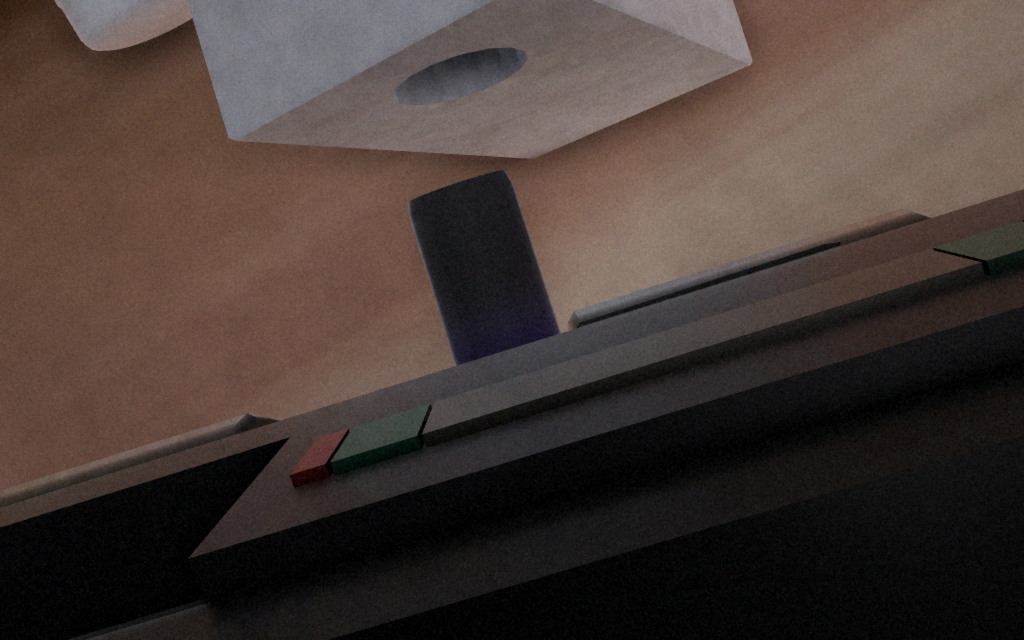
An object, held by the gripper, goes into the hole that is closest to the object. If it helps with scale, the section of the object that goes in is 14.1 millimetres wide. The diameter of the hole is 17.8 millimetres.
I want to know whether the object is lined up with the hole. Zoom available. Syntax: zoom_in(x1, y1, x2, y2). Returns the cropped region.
zoom_in(220, 0, 650, 430)
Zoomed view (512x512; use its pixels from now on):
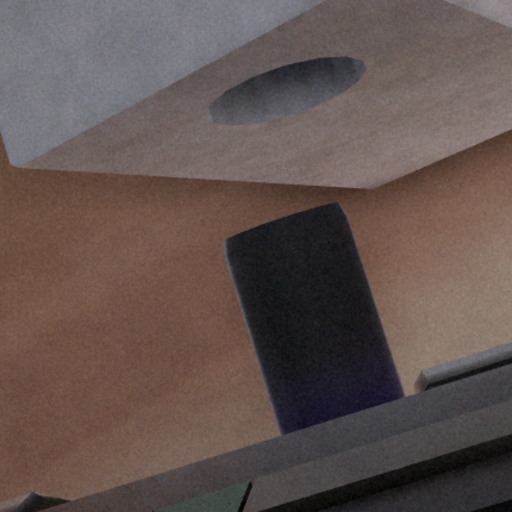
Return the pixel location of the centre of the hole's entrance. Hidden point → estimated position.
(286, 92)
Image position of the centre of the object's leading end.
(281, 222)
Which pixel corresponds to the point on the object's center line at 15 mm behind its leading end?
(325, 354)
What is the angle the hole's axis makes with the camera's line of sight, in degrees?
73°
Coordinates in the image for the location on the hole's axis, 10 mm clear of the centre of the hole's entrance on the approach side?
(314, 180)
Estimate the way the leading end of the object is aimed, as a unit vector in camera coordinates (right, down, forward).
[-0.32, -0.95, -0.08]
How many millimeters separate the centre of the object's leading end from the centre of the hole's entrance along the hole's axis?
13.3 mm
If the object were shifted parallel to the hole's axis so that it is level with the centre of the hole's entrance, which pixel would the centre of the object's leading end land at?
(245, 105)
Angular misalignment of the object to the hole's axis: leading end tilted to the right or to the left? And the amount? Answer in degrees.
left, 1°
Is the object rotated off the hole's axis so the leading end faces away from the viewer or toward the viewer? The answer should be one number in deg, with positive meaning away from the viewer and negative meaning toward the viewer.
-7
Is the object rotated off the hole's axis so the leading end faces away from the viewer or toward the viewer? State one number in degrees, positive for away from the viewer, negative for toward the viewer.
-7
